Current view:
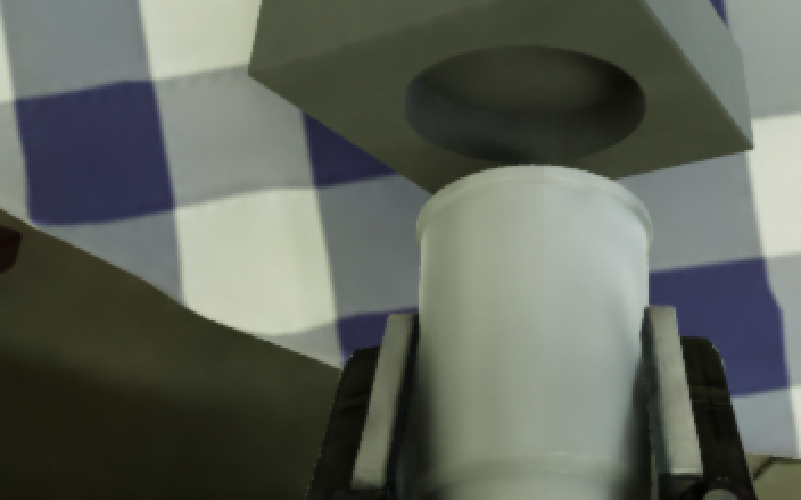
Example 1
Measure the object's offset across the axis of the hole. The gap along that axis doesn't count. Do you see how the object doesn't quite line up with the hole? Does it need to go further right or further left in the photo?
It needs to go further left.
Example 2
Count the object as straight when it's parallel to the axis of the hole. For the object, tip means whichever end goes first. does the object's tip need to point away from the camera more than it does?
no
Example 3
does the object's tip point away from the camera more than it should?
yes
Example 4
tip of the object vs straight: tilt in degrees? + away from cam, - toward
+10°
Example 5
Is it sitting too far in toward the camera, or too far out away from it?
Too far out away from it
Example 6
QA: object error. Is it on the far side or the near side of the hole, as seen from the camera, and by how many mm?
Far side, 7 mm
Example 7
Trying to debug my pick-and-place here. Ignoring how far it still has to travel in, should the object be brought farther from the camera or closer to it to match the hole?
Closer
